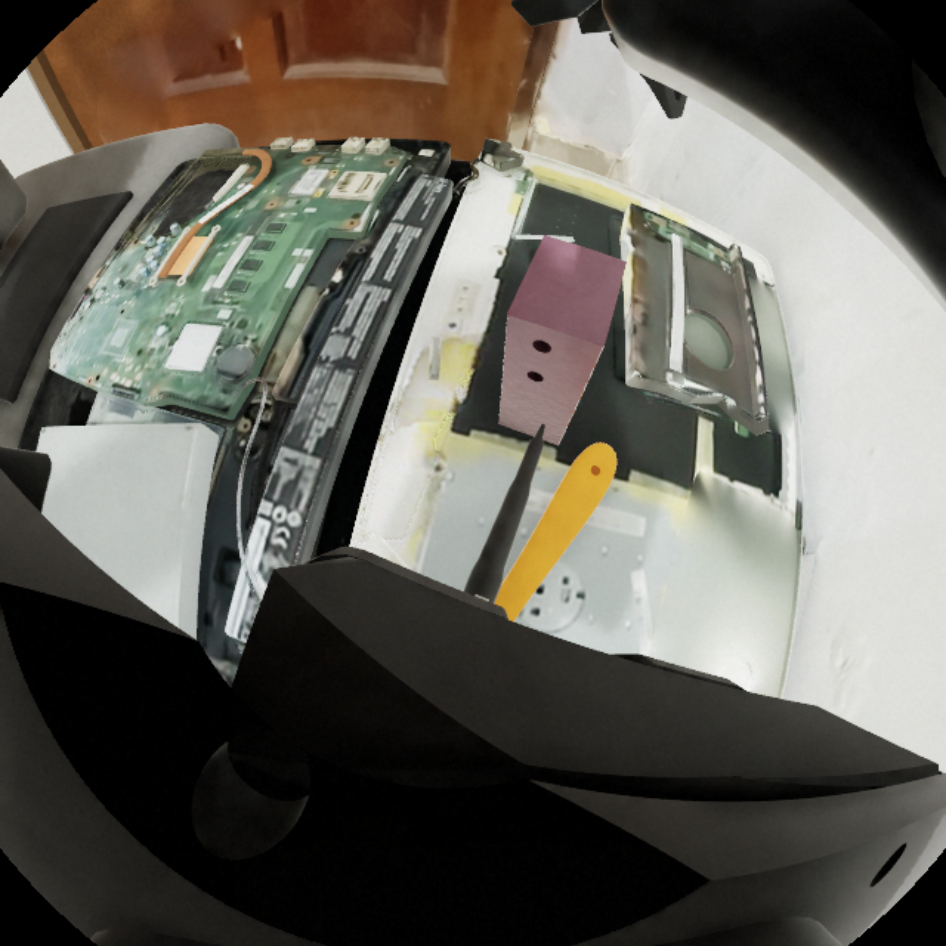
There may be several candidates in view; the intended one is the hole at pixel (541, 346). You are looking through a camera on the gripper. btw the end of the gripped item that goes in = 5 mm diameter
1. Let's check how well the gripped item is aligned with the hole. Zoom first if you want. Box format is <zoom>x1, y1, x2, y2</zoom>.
<zoom>450, 290, 700, 540</zoom>
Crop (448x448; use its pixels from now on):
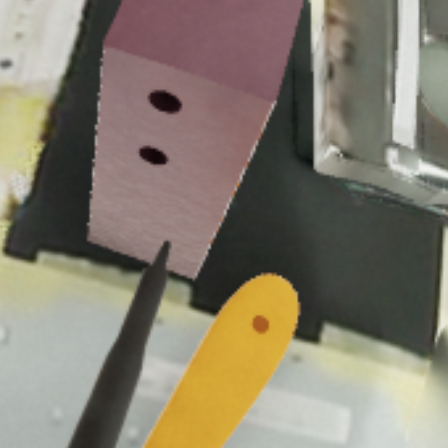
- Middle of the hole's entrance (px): (164, 102)
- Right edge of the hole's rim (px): (181, 108)
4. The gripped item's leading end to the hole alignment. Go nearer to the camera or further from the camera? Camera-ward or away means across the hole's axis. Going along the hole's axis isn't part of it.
Nearer
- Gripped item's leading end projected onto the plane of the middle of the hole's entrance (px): (192, 172)
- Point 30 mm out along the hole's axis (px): (103, 260)
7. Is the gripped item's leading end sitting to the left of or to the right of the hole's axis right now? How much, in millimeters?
Right, 8.6 mm
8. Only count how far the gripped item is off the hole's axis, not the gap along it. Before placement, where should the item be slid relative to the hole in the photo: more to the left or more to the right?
It should be slid more to the left.
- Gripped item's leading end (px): (167, 242)
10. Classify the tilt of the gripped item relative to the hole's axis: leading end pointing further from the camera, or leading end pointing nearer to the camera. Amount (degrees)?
Further, 4 degrees
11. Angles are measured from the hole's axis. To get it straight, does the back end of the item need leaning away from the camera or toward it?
Away from the camera
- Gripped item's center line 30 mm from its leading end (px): (111, 398)
